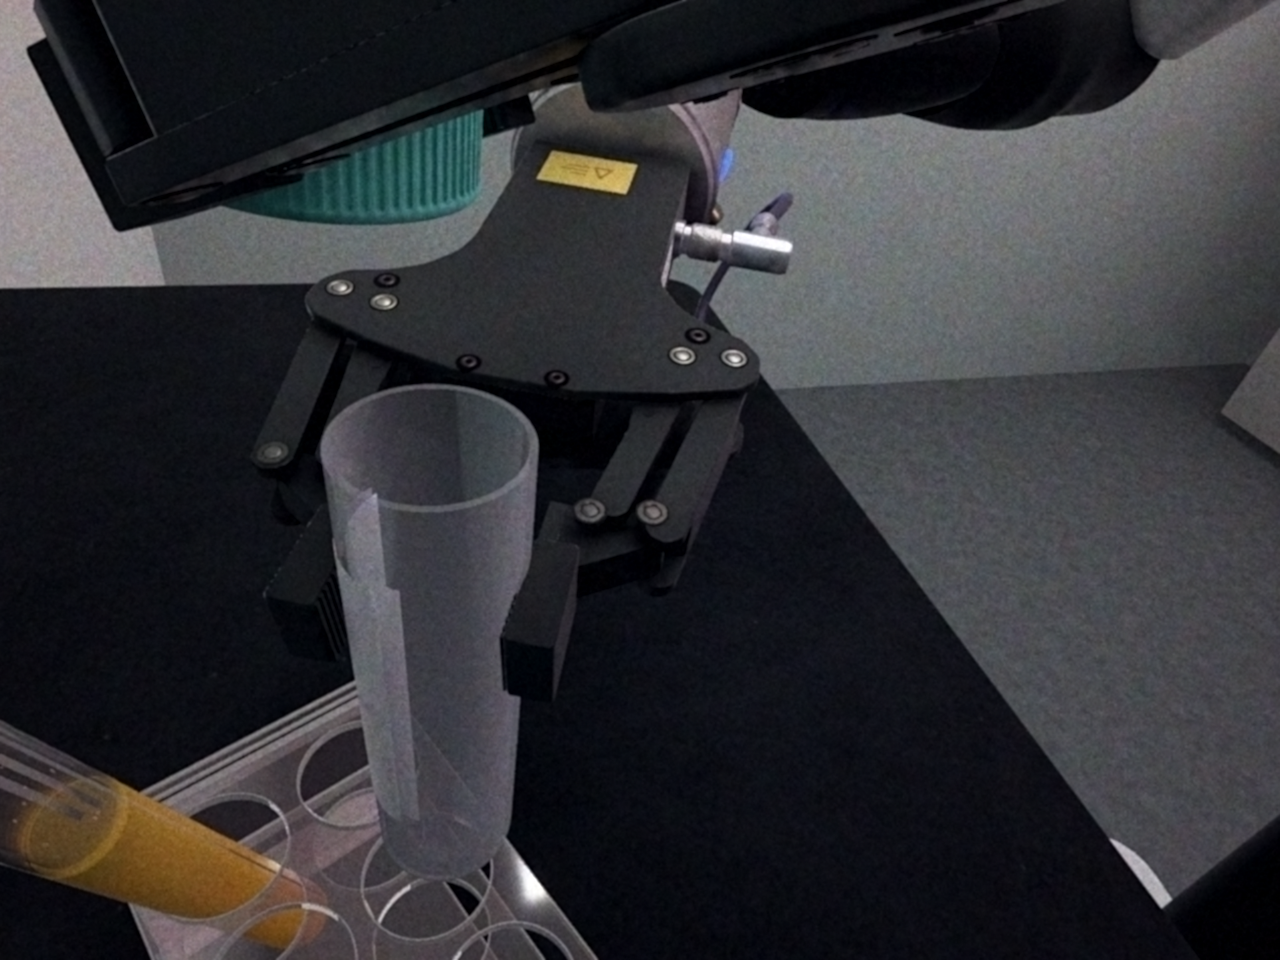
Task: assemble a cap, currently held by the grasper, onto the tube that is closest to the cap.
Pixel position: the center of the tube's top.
(432, 441)

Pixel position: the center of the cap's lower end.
(329, 173)

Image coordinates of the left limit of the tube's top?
(319, 447)

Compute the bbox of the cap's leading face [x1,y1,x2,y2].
[157, 132, 480, 226]

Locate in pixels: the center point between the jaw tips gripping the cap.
(255, 105)

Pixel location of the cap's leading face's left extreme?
(160, 158)

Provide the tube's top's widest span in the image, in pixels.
218 px

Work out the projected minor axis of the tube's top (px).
126 px

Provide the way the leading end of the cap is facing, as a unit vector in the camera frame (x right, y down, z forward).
[-0.17, 0.81, 0.56]

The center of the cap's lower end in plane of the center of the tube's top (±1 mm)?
No

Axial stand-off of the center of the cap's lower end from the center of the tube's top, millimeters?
31 mm

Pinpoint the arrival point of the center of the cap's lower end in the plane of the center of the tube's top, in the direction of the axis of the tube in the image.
(354, 401)

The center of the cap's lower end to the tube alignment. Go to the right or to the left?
Right

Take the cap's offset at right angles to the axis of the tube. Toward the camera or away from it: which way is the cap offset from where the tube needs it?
Away

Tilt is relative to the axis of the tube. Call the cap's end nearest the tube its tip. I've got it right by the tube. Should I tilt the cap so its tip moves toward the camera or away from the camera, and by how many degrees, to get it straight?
Tip away from the camera, 3°

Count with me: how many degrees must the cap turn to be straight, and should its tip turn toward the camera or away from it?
3 degrees, away from the camera.

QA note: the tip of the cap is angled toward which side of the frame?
Left

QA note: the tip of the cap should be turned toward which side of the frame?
Right
